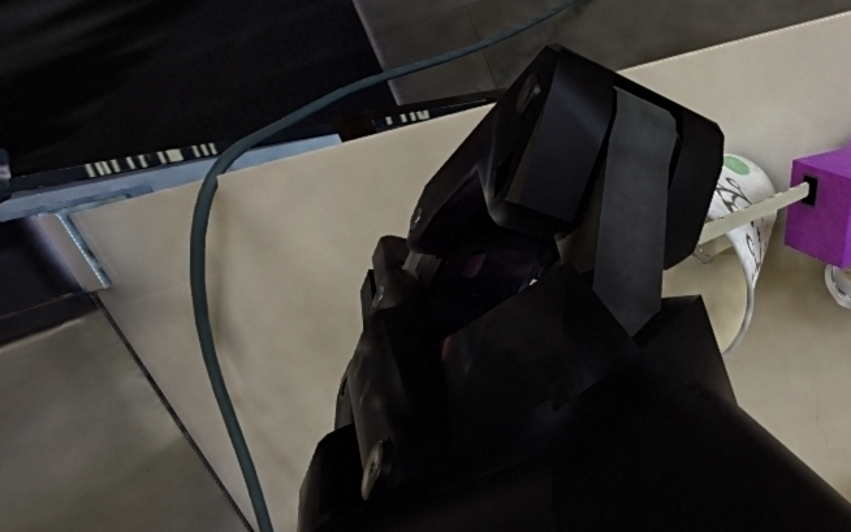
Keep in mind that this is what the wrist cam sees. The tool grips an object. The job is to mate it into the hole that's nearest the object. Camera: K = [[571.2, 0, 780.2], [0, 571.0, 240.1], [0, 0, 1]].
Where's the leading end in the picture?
[807, 188]
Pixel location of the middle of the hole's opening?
[809, 190]
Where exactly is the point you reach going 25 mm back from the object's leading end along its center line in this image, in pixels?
[769, 205]
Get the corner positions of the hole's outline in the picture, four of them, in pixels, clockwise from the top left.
[804, 174], [817, 179], [814, 206], [801, 201]
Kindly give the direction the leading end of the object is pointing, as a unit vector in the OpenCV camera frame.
[0.60, -0.31, 0.73]
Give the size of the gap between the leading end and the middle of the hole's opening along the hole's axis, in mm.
5.9
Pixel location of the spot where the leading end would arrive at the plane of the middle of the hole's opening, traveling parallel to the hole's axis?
[816, 186]
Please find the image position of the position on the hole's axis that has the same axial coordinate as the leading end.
[800, 193]
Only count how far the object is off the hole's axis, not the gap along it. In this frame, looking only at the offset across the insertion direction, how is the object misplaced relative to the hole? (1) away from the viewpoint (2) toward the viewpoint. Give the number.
2
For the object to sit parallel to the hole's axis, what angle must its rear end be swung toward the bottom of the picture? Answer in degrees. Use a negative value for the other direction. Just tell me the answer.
-5
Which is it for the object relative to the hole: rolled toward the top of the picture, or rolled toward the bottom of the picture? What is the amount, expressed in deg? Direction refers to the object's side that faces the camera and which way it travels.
Unclear from this view: somewhere between 11° up and 17° down. A closer look or another angle would help.
